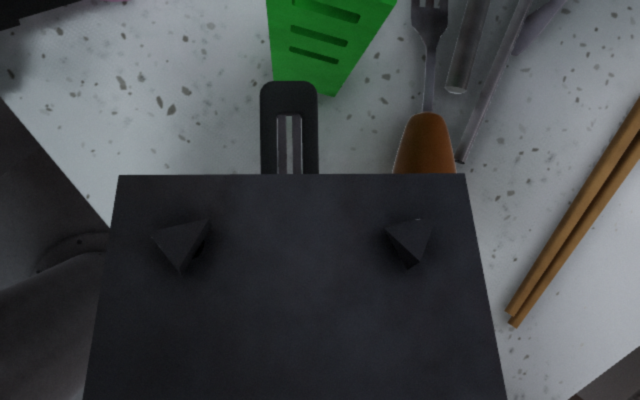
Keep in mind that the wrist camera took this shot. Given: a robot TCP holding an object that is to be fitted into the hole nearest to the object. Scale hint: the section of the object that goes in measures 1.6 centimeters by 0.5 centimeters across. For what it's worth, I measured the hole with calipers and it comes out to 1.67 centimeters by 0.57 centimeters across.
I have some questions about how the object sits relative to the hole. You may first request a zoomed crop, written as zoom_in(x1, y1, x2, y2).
zoom_in(140, 0, 390, 250)
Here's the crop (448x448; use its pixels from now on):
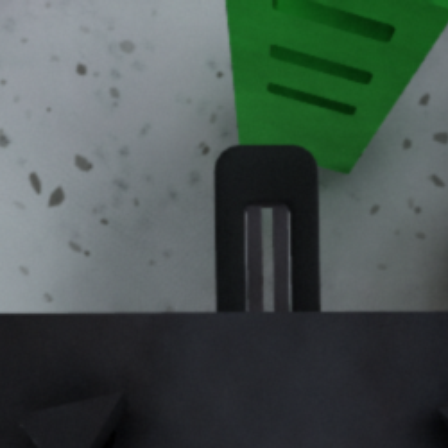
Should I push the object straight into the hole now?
Not yet. Tilt the object's tail end 14° left and 4° to the far side, pivoting on its leading end. Turn it 4° clockwise, as seen from its tail end. Shift the object 5 mm right and 2 mm to the far side. Then slide it straight in.
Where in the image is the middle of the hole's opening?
[320, 65]
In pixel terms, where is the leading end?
[266, 147]
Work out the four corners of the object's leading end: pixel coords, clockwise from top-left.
[219, 142], [312, 142], [311, 152], [222, 152]
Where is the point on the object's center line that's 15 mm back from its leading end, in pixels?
[267, 244]
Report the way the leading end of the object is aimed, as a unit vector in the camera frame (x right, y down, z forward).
[-0.02, -1.00, 0.00]
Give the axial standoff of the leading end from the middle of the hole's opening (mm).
15 mm
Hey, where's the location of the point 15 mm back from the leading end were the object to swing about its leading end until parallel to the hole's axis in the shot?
[244, 241]
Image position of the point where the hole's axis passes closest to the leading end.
[297, 160]
